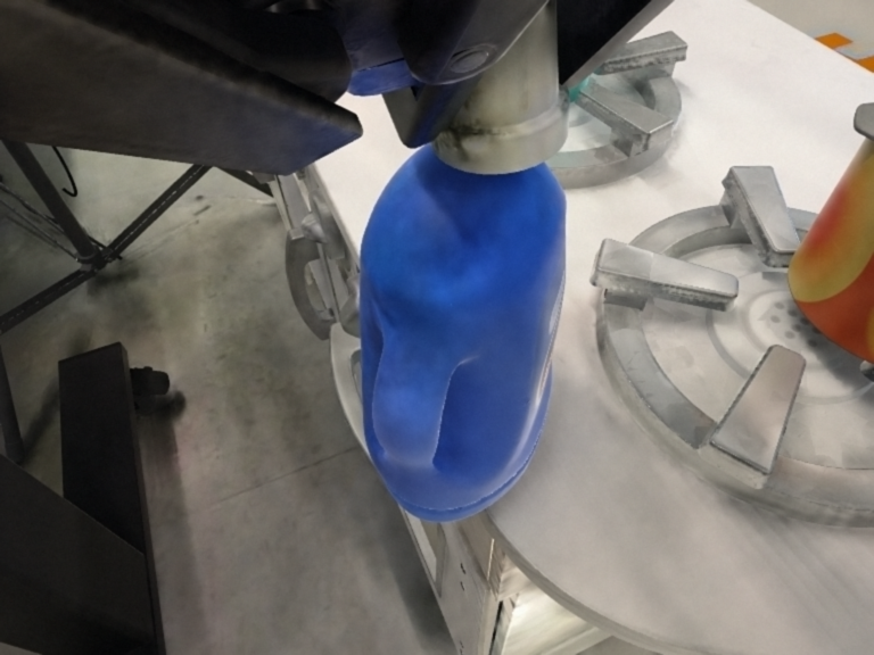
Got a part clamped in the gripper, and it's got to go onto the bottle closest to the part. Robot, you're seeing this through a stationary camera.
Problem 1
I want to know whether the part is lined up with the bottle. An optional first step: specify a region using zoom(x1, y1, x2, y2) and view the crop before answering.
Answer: zoom(340, 0, 600, 260)
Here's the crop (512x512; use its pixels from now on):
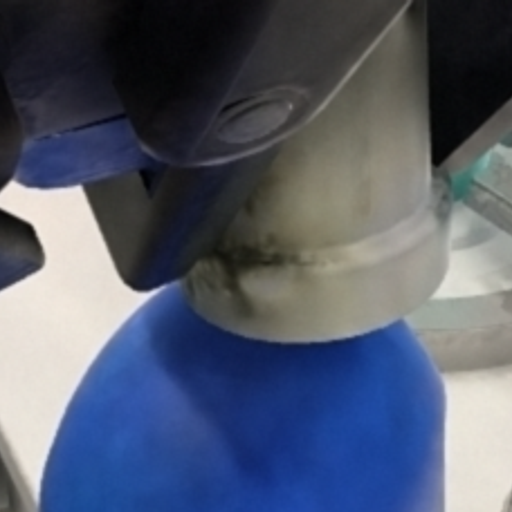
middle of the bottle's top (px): (242, 313)
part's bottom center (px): (311, 265)
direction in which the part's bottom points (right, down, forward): [0.12, 0.65, 0.75]
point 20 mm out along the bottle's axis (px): (243, 113)
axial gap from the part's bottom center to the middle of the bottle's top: 4.7 mm
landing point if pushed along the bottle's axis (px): (309, 307)
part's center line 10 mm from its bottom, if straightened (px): (317, 165)
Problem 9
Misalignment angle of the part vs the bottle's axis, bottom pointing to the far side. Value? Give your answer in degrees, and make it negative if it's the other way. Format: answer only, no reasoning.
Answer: -2
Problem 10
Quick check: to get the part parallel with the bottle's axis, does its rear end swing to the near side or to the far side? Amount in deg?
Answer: 2° to the near side
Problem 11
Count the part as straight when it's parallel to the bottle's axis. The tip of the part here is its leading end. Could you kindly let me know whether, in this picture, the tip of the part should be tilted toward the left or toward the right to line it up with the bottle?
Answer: The tip should be tilted toward the left.
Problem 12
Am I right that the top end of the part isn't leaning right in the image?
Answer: Yes
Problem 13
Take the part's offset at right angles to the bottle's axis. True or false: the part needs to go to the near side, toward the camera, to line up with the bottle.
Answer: True
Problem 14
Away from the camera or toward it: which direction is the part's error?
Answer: Away from the camera.
